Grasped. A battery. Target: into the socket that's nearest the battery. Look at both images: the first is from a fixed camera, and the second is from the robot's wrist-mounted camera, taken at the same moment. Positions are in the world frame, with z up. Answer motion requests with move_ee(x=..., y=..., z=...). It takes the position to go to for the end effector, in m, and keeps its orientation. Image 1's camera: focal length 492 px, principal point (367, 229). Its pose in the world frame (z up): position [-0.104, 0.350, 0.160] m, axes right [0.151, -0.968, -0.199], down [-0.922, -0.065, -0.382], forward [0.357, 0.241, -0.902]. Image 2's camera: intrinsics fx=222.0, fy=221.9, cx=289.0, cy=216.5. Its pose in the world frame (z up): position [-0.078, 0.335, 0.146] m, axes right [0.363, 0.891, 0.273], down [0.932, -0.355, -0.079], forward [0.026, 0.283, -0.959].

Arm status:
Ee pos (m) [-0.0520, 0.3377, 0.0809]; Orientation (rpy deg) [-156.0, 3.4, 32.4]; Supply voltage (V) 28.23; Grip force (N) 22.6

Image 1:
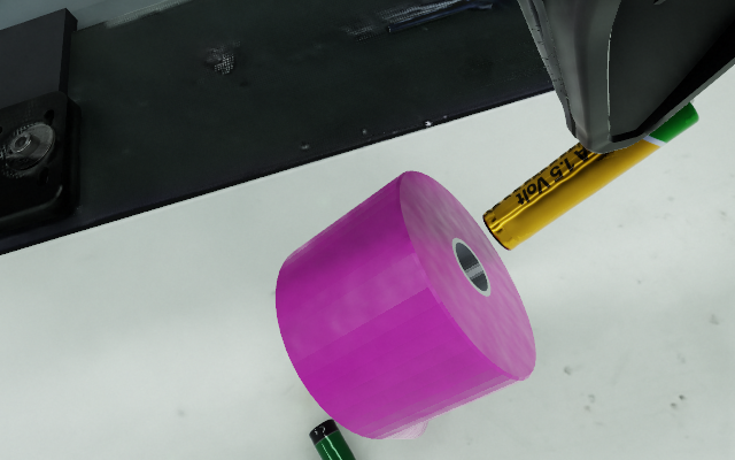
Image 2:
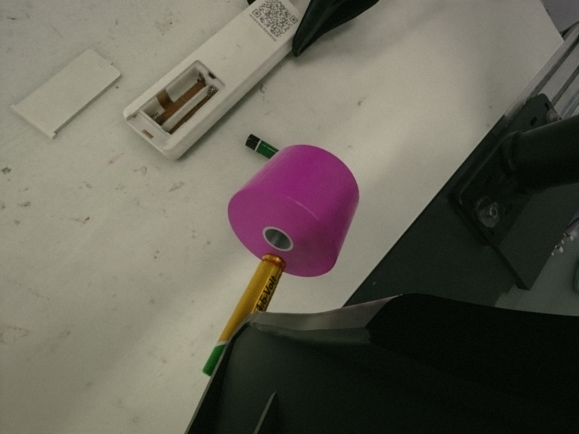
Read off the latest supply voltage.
28.23 V
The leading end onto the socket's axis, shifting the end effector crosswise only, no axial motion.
move_ee(x=-0.0558, y=0.3360, z=0.0815)
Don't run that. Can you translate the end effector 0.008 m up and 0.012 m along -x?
move_ee(x=-0.0640, y=0.3377, z=0.0889)
